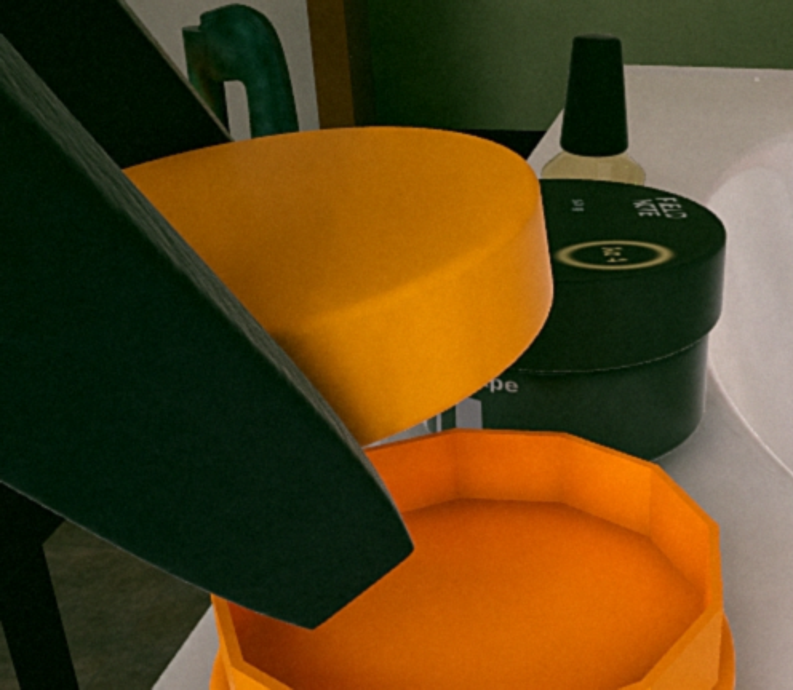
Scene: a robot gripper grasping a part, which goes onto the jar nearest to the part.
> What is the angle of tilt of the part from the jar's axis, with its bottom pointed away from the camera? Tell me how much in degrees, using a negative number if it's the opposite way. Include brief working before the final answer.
Bottom at [277, 328]
10 mm back along its center line: [258, 259]
If it were straight, that would be at [268, 257]
The difference has a component of 0.7 px closer to the camera
At about 2.68 px/mm, that's 0.7 / 2.68 = 0.3 mm
Its top leans asin(0.3 / 10) = 2° that way, so its bottom points farther from the camera
=> 2
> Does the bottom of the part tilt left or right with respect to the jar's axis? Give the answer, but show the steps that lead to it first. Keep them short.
Bottom at [277, 328]
10 mm back along its center line: [258, 259]
If it were straight, that would be at [268, 257]
The difference has a component of 9.5 px left
At about 8.14 px/mm, that's 9.5 / 8.14 = 1.2 mm
Its top leans asin(1.2 / 10) = 7° that way, so its bottom points right
=> Right
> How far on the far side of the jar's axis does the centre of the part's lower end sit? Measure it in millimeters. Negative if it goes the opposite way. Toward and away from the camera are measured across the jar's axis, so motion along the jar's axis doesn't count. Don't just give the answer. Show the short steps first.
Bottom at [277, 328], jar at [475, 550]
Gap along the axis ≈ 26.3 mm
Pushed straight on, it lands at [300, 496]
Its miss has a component of 74.8 px farther from the camera
Scale that way ≈ 4.05 px/mm
Offset = 74.8 / 4.05 = 18.5 mm
=> 18.5
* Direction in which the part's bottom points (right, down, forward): [0.10, 0.88, 0.47]
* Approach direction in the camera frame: [-0.01, 0.91, 0.42]
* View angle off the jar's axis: 55°
